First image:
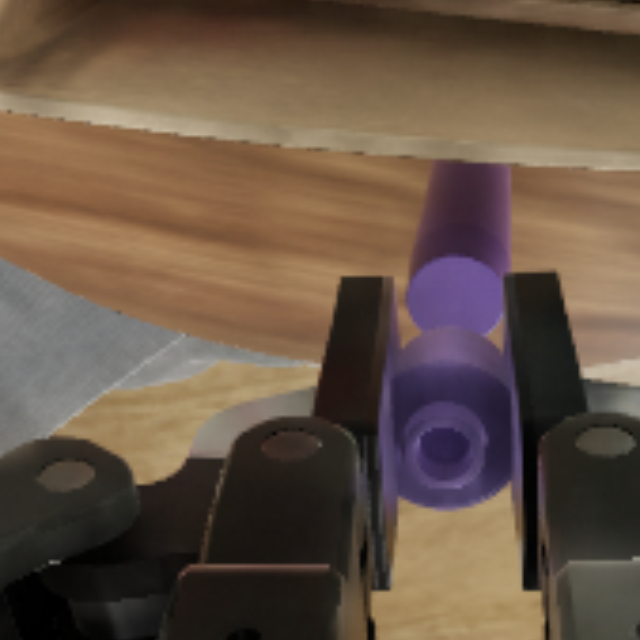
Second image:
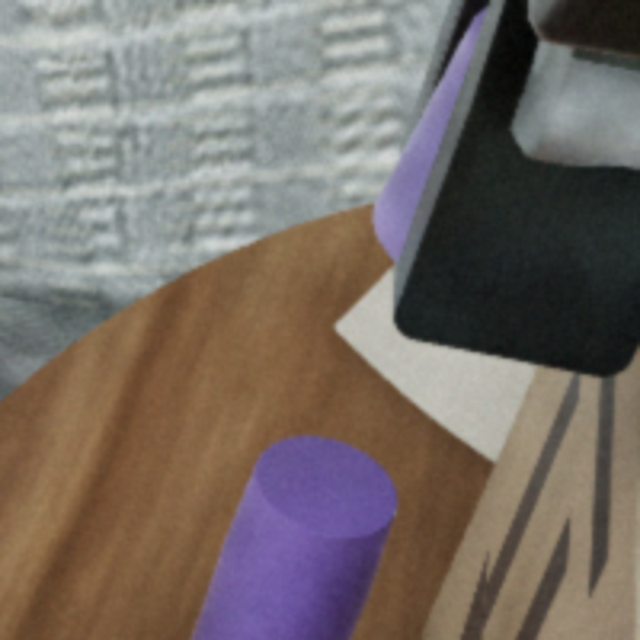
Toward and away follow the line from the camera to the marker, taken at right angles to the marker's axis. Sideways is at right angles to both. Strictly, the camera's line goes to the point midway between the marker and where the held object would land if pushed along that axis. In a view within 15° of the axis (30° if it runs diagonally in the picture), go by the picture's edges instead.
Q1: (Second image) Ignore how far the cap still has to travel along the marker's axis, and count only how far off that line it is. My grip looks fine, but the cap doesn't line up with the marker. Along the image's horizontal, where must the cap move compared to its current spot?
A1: To the left of it.
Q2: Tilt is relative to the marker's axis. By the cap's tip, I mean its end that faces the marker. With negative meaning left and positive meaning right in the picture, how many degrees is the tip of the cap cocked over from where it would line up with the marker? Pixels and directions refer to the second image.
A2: -11°
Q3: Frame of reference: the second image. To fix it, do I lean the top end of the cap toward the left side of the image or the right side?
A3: Left side
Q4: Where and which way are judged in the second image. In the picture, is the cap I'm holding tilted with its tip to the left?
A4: Yes
